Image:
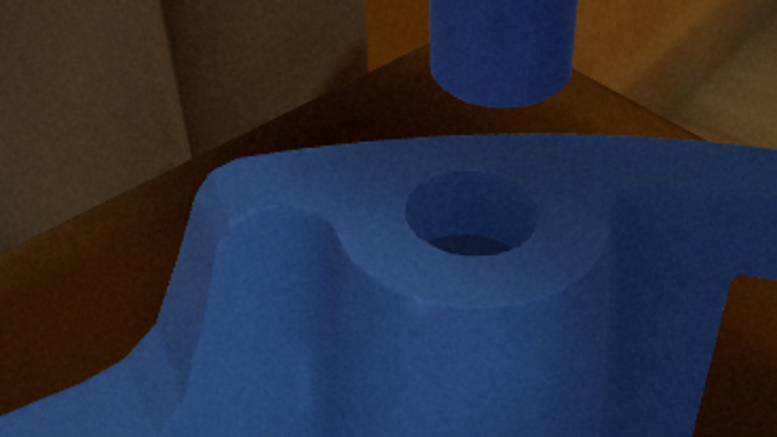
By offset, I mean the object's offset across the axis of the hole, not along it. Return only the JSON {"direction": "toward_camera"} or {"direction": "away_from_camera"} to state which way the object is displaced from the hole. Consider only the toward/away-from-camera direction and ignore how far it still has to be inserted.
{"direction": "away_from_camera"}

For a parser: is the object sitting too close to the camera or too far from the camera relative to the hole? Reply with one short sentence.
It is too far from the camera.

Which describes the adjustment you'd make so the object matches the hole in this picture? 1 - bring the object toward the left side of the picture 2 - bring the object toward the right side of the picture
1

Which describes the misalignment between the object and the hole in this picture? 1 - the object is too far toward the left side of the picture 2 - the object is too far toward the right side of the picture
2

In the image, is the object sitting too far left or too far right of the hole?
Right

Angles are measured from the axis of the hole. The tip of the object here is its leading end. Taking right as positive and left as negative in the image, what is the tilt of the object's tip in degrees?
3°

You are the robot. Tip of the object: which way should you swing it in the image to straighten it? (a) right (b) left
b

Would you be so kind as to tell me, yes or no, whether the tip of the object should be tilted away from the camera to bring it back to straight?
Yes

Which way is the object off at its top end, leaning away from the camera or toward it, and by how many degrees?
Away from the camera, 3°
